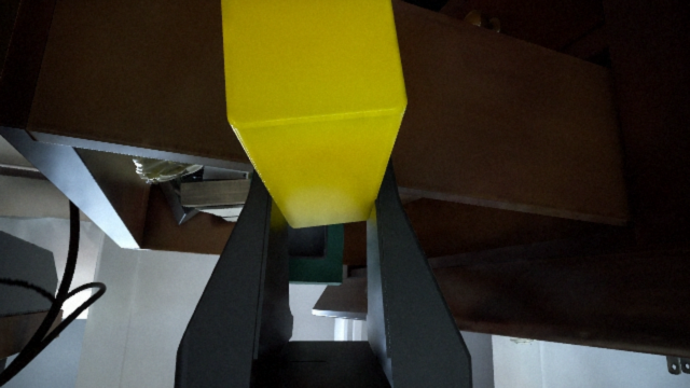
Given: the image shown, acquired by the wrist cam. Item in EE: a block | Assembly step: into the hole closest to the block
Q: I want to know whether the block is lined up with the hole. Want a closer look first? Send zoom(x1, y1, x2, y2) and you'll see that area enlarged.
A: zoom(130, 0, 480, 350)
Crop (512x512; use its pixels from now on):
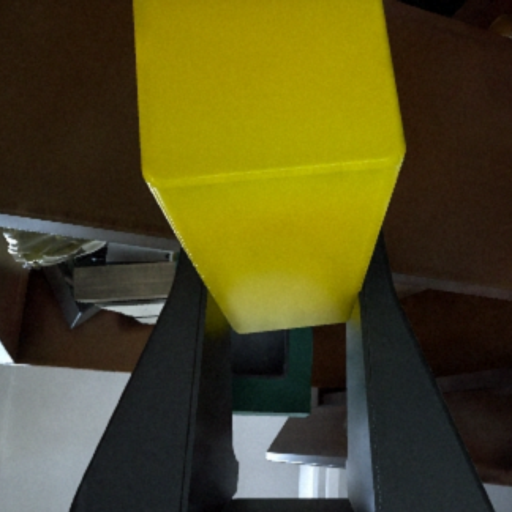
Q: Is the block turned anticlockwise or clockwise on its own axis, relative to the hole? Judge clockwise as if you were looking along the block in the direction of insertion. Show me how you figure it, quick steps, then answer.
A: Across its leading end, its midline runs from [227, 277] to [345, 264]
Matched to the hole, that would run from [227, 269] to [346, 272]
So it's rolled about 8° anticlockwise
So: Anticlockwise
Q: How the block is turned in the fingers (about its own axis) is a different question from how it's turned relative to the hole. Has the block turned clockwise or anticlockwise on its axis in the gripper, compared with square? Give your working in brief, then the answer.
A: Across its leading end, its midline runs from [227, 277] to [345, 264]
Square in the fingers, that would run from [227, 270] to [346, 271]
So it's rolled about 7° anticlockwise
So: Anticlockwise
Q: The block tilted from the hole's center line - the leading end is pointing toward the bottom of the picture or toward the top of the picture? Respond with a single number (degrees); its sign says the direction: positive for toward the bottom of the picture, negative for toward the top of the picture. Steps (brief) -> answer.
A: Leading end at [286, 270]
50 mm back along its center line: [279, 184]
If it were straight, that would be at [297, 186]
The difference has a component of 1.6 px toward the top of the picture
At about 6.0 px/mm, that's 1.6 / 6.0 = 0.3 mm
Its back end leans asin(0.3 / 50) = 0° that way
So: 0
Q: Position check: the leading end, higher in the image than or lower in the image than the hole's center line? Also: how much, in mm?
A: Higher, 0.6 mm
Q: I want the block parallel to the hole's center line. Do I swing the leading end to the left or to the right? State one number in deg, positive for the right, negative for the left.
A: -3
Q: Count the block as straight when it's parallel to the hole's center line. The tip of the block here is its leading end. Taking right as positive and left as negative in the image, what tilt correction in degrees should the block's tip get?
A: -3°
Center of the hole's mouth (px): [246, 334]
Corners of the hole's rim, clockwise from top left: [208, 293], [287, 297], [284, 375], [203, 373]
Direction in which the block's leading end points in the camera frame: [-0.02, 0.25, 0.97]
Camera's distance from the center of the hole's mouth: 23.0 cm
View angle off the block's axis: 16 deg
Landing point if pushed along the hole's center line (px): [278, 333]
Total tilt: 3 deg
